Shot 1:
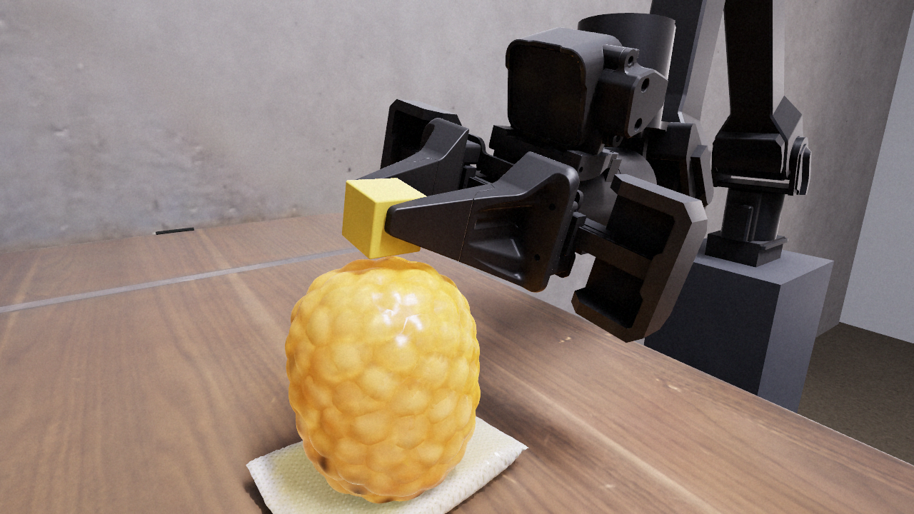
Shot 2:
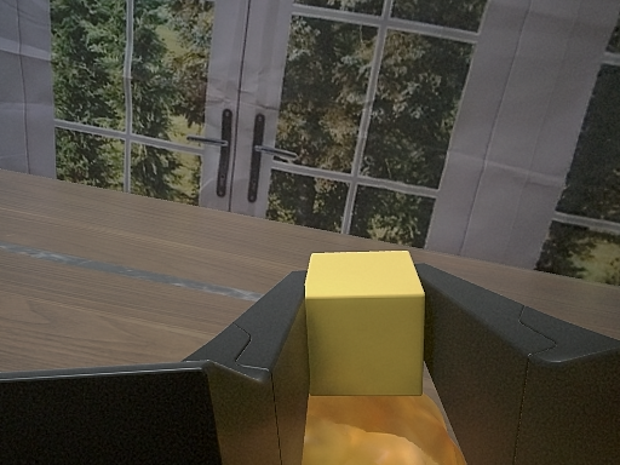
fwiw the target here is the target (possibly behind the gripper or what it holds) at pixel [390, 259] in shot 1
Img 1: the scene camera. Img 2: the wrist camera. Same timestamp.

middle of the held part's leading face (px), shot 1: (380, 243)
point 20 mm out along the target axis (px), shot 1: (388, 213)
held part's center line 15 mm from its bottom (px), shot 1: (384, 210)
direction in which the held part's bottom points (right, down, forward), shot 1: [-0.17, 0.89, 0.42]
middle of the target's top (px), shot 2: (346, 392)
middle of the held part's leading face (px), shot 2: (363, 363)
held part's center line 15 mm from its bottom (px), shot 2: (361, 308)
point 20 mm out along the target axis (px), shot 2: (361, 318)
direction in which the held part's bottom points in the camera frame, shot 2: [0.06, 0.95, 0.31]
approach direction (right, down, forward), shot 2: [-0.16, 0.95, 0.28]
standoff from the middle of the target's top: 6.9 mm
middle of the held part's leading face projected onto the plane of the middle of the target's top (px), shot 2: (358, 388)
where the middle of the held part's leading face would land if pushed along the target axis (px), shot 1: (381, 259)
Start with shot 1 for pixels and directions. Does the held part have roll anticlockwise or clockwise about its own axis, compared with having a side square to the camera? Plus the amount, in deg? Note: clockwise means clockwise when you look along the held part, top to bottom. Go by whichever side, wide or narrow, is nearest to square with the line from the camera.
33 deg anticlockwise
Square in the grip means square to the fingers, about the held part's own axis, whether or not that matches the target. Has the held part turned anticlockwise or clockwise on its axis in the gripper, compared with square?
clockwise
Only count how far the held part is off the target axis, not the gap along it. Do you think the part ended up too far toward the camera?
No
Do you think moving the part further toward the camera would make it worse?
No
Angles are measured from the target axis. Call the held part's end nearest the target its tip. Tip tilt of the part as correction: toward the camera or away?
As correction, the tip should be tilted 9° toward the camera.
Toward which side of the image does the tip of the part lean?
Left
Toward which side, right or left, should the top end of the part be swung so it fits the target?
left
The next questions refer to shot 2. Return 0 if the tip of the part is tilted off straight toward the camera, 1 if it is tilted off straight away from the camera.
1
